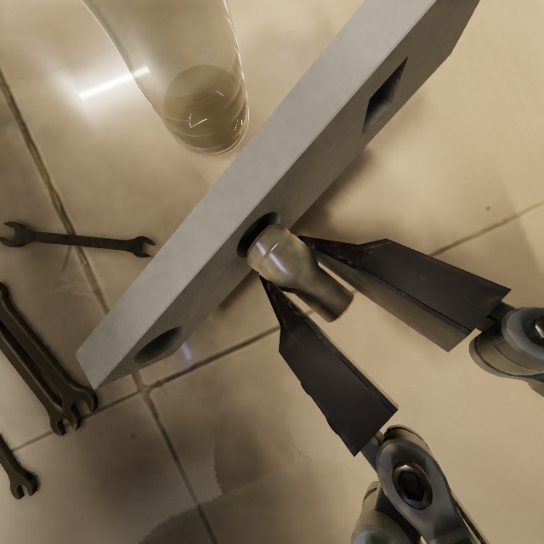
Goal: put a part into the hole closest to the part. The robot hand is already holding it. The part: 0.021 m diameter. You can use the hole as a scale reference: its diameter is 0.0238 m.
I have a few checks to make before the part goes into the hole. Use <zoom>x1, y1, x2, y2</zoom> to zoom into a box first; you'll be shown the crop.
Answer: <zoom>210, 190, 380, 360</zoom>
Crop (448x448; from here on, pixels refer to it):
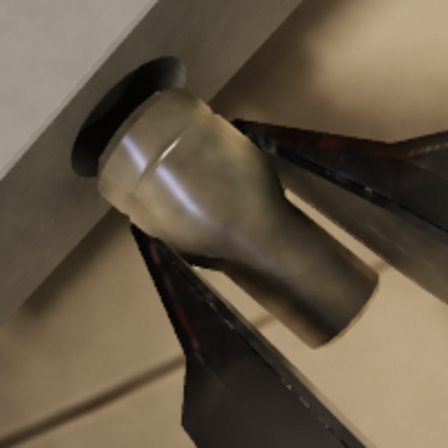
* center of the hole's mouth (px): (131, 121)
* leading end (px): (135, 135)
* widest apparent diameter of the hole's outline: 155 px
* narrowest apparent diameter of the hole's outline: 64 px
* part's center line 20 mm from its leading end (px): (232, 217)
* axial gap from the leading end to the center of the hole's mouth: 1.7 mm
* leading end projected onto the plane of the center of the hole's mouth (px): (128, 128)
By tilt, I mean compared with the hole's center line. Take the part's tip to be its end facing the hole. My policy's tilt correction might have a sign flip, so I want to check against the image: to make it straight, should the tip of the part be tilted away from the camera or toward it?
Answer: The tip should be tilted away from the camera.
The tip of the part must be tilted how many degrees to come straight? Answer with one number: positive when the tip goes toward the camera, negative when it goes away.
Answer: -6°
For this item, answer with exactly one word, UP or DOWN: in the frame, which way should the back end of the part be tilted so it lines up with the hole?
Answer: DOWN
